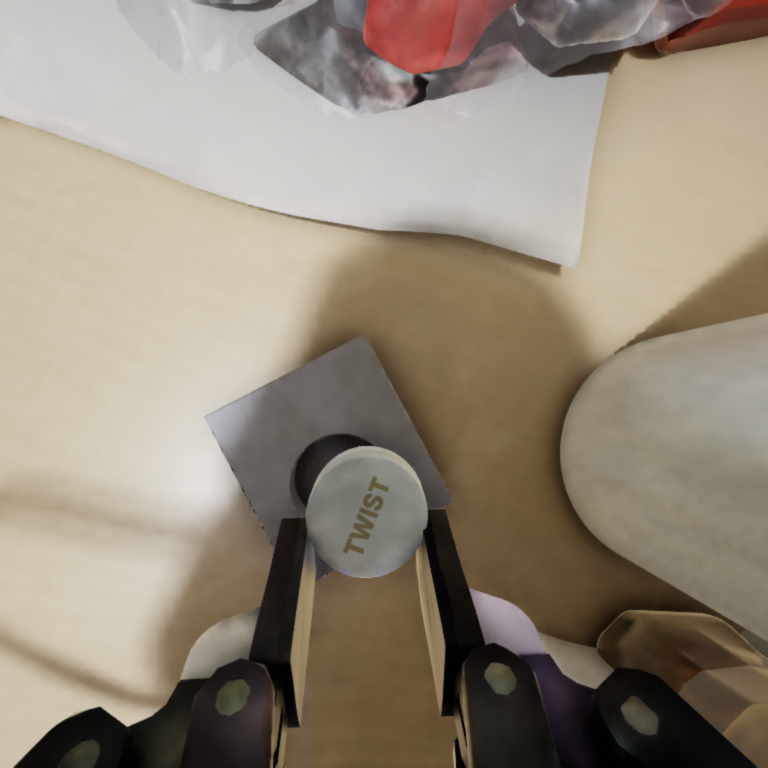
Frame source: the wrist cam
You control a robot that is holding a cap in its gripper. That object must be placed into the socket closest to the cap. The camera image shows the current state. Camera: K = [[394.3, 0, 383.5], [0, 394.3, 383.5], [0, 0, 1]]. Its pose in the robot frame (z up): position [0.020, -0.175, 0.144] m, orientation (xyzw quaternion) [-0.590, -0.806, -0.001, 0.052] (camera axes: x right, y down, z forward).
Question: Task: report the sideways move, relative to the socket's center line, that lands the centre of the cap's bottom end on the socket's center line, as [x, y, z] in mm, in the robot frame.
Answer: [0.6, -8.7, 0.0]
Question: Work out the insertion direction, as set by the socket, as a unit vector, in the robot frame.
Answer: [0.00, 0.00, -1.00]
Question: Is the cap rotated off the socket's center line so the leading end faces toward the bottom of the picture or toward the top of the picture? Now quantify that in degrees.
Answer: Down, 1°
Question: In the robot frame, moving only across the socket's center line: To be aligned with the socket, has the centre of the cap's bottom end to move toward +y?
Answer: No
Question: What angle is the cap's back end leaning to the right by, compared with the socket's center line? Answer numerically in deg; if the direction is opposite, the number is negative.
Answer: -3
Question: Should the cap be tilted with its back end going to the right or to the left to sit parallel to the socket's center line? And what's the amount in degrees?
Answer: Right, 3°
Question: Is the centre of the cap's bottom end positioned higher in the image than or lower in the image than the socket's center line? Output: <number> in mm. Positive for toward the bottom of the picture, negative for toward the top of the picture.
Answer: 2.0
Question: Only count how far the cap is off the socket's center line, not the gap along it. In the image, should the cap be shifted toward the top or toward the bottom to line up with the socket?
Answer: Toward the top
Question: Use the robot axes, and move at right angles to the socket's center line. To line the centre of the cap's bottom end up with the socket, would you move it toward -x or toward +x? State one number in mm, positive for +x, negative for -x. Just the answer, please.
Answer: 0.6
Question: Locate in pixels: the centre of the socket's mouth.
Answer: (340, 482)
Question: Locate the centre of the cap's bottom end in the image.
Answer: (367, 499)
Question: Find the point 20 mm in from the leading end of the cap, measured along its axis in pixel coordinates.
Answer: (366, 516)
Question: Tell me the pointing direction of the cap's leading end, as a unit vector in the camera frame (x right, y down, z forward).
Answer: [-0.03, 0.09, 1.00]
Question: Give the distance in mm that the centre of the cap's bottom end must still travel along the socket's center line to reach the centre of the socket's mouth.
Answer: Unclear when looking along the axis: about 9 to 24 mm. A look from the side would help.
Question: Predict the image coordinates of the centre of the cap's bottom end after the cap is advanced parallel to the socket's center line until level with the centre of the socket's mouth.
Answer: (365, 488)
